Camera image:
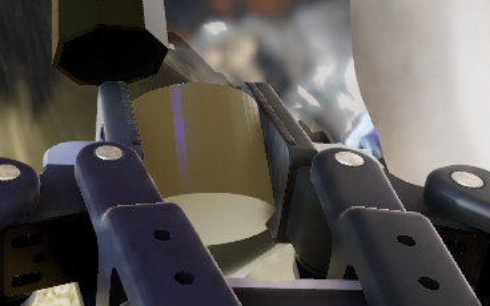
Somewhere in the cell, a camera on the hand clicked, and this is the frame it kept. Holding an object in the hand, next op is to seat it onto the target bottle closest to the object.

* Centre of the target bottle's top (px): [109, 58]
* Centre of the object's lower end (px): [187, 116]
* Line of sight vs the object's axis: 62°
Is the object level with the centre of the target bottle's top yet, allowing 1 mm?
No
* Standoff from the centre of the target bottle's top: 8.5 mm
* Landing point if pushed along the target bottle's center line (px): [184, 85]
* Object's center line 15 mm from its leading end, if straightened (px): [195, 176]
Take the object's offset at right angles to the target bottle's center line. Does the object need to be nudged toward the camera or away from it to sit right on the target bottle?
Toward it
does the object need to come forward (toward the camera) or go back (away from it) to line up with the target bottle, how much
forward, 15.1 mm
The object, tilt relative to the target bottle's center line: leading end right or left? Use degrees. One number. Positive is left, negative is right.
-1
